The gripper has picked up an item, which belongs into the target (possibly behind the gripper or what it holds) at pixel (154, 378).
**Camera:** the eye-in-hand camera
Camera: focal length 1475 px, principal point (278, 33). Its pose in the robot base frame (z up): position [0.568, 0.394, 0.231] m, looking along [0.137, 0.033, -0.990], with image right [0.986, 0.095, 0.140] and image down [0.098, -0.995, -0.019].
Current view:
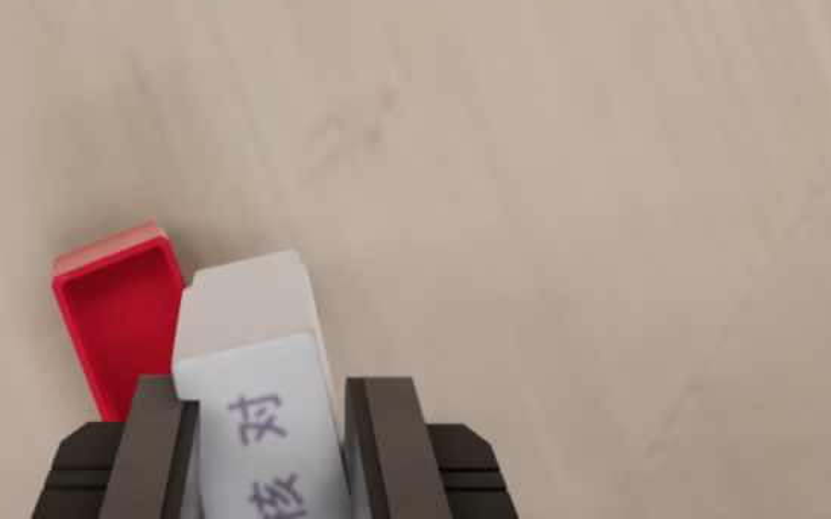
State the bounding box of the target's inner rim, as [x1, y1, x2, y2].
[57, 242, 249, 516]

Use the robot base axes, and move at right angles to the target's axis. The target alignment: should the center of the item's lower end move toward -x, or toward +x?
-x

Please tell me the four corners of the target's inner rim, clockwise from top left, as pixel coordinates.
(57, 283), (162, 242), (249, 472), (145, 516)

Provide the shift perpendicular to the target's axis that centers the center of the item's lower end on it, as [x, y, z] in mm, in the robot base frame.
[-16.2, -1.7, 0.0]

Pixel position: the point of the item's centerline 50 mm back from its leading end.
(277, 479)

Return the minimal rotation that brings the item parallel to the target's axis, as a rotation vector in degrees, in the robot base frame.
[0, 7, 0]

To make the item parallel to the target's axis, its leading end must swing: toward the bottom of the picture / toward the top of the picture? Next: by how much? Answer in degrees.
Up, 0.3°

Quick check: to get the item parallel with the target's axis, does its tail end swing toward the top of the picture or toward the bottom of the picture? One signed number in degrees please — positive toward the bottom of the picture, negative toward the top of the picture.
+0.3

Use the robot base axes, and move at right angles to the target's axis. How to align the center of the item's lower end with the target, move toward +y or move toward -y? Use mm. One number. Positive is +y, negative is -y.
-2

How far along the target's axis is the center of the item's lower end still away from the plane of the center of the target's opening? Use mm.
Hard to tell from nearly end-on: about 0 to 12 mm. A side view would settle it.

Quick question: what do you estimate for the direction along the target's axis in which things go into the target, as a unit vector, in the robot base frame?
[0.00, 0.00, -1.00]

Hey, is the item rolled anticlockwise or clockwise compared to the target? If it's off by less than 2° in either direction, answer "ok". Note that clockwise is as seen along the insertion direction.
Clockwise

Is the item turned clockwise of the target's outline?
Yes.

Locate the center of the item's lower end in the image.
(272, 380)

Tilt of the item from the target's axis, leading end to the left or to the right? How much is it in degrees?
Right, 7.2°

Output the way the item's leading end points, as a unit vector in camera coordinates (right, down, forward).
[-0.01, 0.03, 1.00]

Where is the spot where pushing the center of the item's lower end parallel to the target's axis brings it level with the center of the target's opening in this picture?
(268, 374)

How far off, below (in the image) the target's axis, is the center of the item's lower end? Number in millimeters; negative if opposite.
0
